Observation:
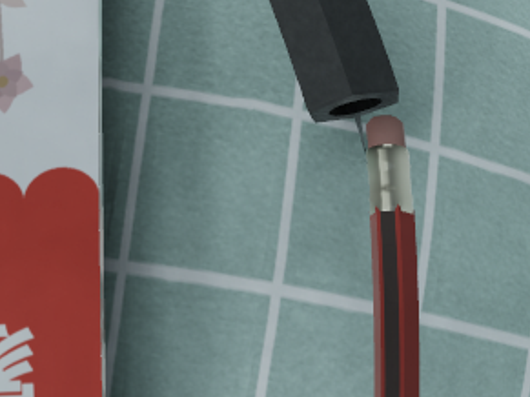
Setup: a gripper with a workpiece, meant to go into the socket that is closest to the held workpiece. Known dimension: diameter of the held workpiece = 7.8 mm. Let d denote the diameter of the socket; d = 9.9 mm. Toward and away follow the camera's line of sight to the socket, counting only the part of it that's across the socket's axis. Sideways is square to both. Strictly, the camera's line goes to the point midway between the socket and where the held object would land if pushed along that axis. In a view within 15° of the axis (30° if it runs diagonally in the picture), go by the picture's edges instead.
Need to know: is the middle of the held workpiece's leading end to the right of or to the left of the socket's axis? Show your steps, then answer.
Leading end at [384, 120], socket at [355, 107]
Gap along the axis ≈ 3.6 mm
Pushed straight in, it lands at [378, 101]
Its miss has a component of 23.6 px to the right
Scale that way ≈ 5.5 px/mm
Offset = 23.6 / 5.5 = 4.3 mm
So: right
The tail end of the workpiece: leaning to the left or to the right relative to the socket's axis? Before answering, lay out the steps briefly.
Leading end at [384, 120]
30 mm back along its center line: [395, 284]
If it were straight, that would be at [428, 283]
The difference has a component of 32.7 px to the left
At about 5.61 px/mm, that's 32.7 / 5.61 = 5.8 mm
Its tail end leans asin(5.8 / 30) = 11° that way, so its leading end points to the right
So: left
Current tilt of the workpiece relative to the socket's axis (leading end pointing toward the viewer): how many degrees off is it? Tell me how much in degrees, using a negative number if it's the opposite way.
-12
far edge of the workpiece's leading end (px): [385, 127]
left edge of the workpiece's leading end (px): [365, 121]
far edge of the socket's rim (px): [357, 112]
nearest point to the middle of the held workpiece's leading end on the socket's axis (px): [361, 125]
